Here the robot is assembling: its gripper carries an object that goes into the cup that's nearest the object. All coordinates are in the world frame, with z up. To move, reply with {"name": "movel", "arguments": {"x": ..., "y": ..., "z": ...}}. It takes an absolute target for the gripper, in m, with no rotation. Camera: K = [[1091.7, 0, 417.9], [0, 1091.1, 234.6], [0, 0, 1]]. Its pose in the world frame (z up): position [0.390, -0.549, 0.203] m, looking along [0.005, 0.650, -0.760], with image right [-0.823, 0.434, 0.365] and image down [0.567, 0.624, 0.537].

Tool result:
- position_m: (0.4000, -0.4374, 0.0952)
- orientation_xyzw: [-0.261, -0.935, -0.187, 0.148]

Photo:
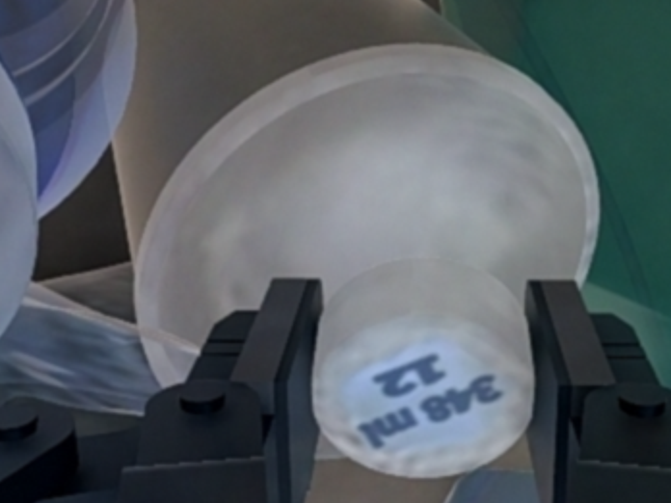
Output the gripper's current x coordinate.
0.4000 m
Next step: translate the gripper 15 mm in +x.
{"name": "movel", "arguments": {"x": 0.4150, "y": -0.4374, "z": 0.0952}}
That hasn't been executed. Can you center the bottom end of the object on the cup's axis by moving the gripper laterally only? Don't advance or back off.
{"name": "movel", "arguments": {"x": 0.4001, "y": -0.4377, "z": 0.0952}}
